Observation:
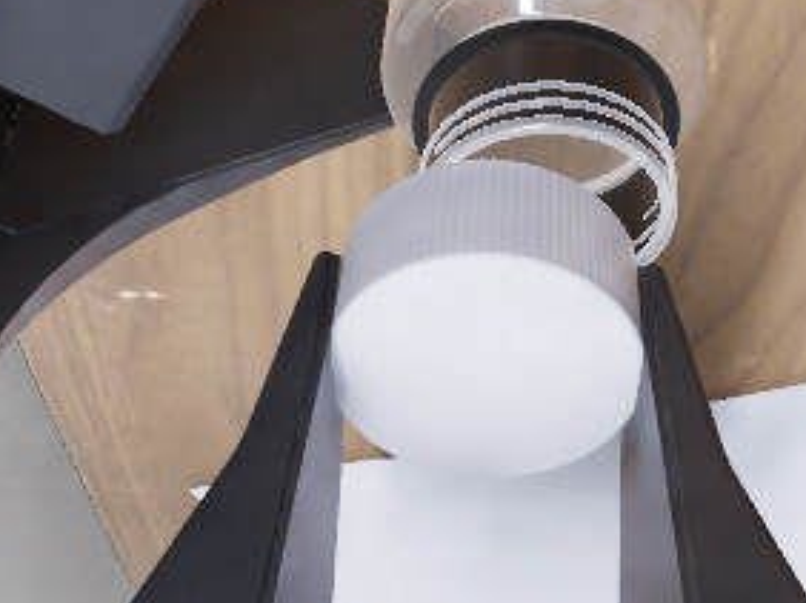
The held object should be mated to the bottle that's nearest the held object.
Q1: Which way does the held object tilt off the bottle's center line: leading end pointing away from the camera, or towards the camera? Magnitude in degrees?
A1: away, 9°
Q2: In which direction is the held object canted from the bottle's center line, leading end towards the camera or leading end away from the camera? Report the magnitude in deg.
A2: away, 9°
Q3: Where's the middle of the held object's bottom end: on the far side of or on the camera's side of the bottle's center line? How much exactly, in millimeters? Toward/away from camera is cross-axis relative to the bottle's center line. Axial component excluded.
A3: far side, 4.1 mm
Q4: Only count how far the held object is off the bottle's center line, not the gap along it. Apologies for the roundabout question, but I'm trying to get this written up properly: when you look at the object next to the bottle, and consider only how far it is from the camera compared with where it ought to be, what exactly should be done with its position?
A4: Move it closer to the camera
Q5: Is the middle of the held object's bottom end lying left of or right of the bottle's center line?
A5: left
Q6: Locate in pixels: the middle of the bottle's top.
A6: (547, 220)
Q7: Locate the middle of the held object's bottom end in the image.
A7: (483, 272)
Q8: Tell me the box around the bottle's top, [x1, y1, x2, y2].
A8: [417, 122, 678, 302]
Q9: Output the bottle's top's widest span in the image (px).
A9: 262 px
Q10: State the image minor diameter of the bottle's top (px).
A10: 180 px
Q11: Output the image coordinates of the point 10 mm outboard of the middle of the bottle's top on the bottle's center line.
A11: (548, 281)
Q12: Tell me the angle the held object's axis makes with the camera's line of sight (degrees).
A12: 41°
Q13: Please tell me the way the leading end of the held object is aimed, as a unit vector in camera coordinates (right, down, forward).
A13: [0.04, -0.63, 0.77]
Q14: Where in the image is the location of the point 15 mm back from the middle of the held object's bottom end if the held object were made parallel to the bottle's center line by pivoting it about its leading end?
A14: (479, 369)
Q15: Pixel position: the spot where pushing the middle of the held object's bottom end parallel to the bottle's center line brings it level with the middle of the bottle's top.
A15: (484, 241)
